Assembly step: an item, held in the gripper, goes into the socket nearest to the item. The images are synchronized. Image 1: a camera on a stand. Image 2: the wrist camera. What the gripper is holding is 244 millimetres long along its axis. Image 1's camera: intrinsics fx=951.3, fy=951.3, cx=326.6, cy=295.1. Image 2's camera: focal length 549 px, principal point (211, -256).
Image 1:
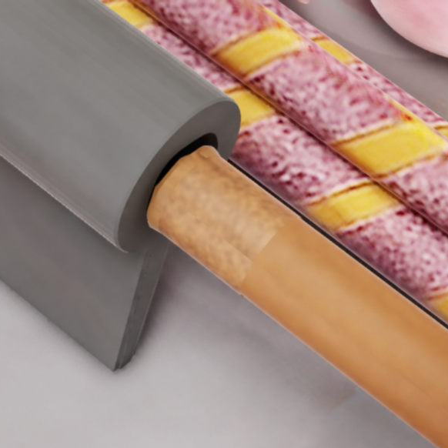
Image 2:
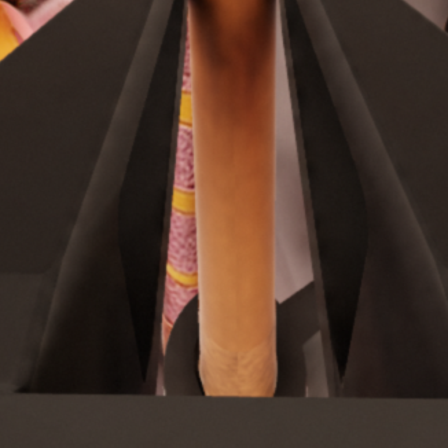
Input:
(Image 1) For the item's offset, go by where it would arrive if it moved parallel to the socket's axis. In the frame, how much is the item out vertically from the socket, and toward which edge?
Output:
1.4 mm, toward the bottom edge
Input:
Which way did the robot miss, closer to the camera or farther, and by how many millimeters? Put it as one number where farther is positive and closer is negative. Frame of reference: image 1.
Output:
-1.8 mm
